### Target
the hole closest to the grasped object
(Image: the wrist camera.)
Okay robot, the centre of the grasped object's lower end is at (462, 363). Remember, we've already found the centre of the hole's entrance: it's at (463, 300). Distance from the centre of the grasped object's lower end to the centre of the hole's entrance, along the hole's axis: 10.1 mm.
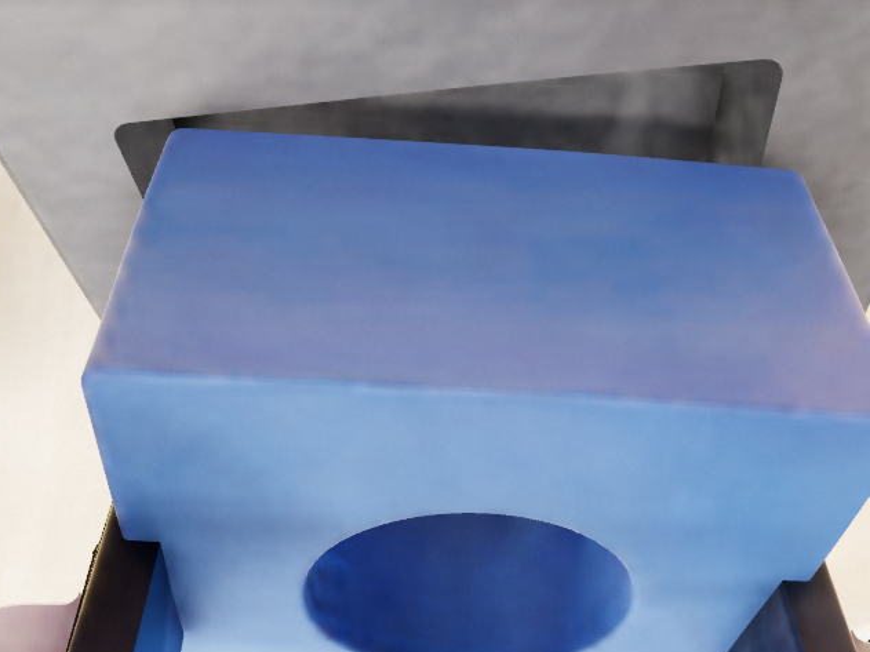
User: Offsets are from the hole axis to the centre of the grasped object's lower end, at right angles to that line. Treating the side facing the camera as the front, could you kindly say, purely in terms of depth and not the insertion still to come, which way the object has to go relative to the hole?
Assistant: Toward the front

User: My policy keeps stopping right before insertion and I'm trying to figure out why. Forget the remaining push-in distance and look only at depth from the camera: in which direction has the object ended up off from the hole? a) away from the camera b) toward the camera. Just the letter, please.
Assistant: a

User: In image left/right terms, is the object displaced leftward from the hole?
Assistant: Yes

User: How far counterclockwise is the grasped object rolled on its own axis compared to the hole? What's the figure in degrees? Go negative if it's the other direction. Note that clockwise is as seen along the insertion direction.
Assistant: -9.4

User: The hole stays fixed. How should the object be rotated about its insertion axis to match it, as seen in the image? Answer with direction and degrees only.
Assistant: counterclockwise 9.4 degrees

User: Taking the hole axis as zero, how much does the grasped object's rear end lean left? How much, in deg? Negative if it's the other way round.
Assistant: +2.6

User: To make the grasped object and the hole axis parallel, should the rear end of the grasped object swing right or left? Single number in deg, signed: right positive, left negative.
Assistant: +2.6

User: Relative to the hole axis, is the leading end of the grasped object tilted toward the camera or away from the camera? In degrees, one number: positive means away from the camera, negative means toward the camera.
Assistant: +8.1

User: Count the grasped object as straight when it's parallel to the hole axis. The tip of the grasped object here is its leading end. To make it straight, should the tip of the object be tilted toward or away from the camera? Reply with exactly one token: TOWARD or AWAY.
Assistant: TOWARD

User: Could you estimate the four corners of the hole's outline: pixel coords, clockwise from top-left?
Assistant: (104, 123), (792, 53), (695, 414), (263, 450)

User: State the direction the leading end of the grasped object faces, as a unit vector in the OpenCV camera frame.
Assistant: [0.01, -0.72, 0.70]

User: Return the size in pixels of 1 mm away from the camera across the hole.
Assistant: 4.1

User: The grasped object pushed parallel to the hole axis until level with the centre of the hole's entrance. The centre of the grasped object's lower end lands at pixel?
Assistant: (458, 307)
